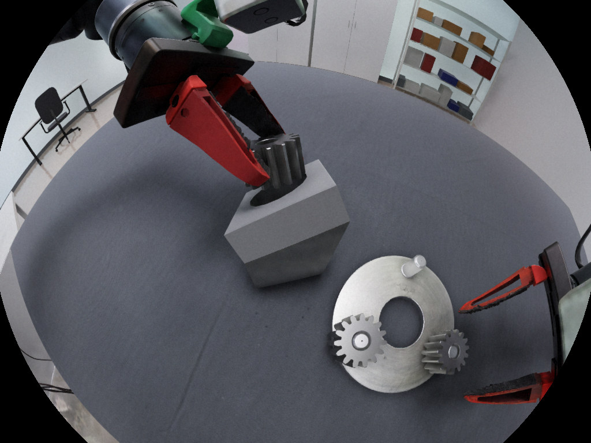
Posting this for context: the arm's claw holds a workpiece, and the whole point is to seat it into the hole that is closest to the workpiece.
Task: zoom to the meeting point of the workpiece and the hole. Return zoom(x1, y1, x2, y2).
zoom(210, 130, 330, 250)
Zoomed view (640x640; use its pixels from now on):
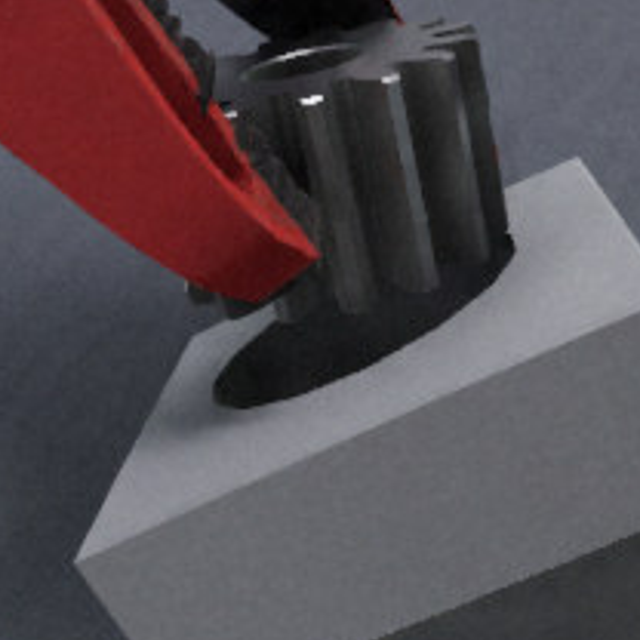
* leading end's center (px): x=346, y=248
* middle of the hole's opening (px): x=360, y=312
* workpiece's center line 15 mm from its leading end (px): x=321, y=139
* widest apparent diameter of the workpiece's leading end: 327 px
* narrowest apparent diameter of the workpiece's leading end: 117 px
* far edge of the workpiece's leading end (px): x=326, y=200
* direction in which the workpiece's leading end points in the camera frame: [0.17, 0.81, 0.56]
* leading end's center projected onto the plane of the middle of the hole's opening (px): x=377, y=307
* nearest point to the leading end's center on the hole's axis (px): x=329, y=254
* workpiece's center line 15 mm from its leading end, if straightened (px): x=292, y=146

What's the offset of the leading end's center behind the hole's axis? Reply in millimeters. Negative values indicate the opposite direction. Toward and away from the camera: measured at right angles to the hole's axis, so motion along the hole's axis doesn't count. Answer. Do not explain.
-1.5

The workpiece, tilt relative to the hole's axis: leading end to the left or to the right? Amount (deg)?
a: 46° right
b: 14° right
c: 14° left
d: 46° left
c

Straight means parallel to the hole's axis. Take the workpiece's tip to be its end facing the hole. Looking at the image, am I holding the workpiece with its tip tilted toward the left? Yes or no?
Yes

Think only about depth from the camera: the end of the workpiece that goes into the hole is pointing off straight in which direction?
Away from the camera

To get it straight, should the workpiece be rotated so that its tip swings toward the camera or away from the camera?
Toward the camera

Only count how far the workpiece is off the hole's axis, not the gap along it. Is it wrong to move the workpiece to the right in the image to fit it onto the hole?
Yes

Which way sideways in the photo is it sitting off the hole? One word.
right
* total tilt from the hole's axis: 17°
